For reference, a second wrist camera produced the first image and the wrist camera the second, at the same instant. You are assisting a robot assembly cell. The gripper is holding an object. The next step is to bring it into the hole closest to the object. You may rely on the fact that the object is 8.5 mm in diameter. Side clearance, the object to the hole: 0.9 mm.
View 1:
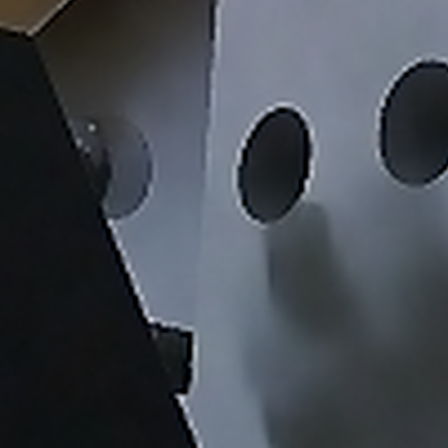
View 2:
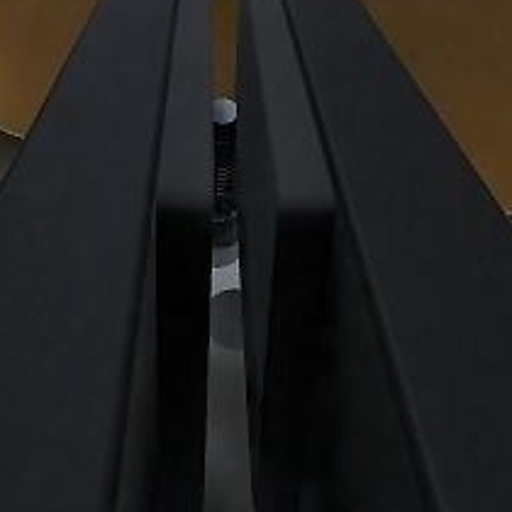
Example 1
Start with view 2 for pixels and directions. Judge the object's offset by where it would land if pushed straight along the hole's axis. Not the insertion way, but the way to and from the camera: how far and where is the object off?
2.1 mm too close to the camera

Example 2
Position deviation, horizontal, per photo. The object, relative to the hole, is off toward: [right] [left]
Left

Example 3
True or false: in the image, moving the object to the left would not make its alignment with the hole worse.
False

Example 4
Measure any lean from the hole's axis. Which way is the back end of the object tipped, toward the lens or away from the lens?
Toward the lens
